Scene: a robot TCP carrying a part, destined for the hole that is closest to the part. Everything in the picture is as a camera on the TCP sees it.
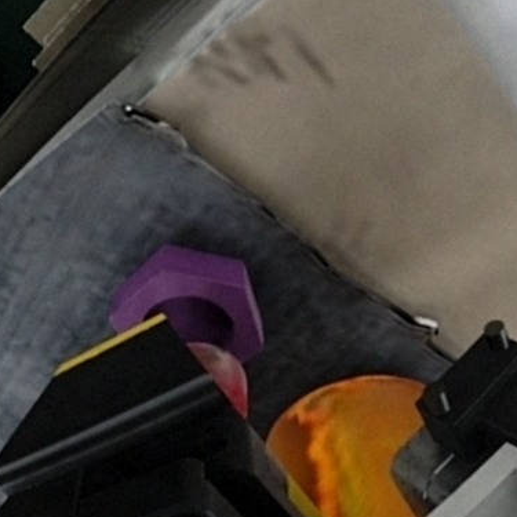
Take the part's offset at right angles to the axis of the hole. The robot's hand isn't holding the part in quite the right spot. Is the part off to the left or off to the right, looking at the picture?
It's off to the right.
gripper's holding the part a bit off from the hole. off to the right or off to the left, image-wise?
to the right
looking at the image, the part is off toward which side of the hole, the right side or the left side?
the right side
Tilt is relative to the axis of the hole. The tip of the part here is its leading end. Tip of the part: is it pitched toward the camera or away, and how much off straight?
Away, 6°
